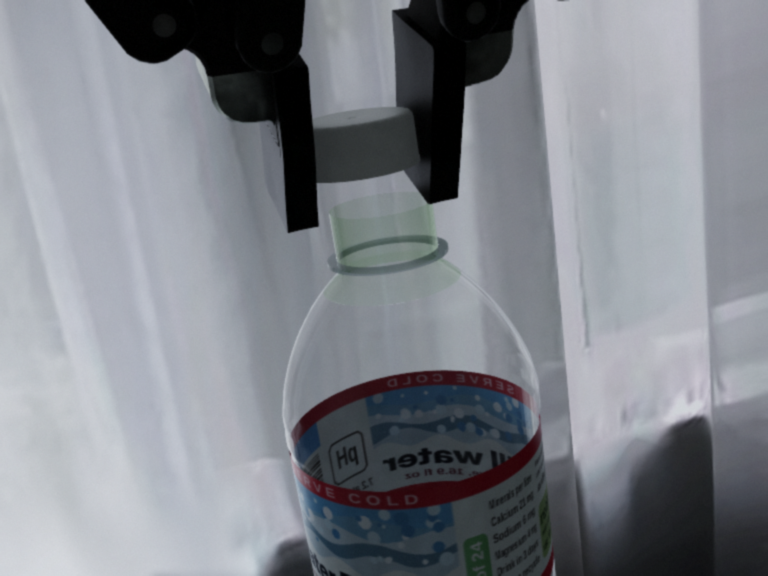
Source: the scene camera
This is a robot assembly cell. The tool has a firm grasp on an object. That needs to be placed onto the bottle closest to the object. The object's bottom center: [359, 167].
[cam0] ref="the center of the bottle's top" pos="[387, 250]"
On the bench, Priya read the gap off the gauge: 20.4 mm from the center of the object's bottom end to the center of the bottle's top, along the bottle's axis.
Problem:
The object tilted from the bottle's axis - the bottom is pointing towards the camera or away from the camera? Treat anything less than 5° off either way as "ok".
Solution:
ok
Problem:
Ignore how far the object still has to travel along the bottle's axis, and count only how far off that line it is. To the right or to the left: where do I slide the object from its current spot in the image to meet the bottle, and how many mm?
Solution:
To the right, 3.4 mm
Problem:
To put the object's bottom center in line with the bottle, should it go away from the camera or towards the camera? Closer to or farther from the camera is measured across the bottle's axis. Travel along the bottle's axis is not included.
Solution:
Away
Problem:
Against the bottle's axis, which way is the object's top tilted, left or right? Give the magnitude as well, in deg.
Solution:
0°
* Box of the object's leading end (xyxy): [298, 153, 420, 183]
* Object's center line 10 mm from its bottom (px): [352, 122]
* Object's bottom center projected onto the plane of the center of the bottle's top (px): [372, 254]
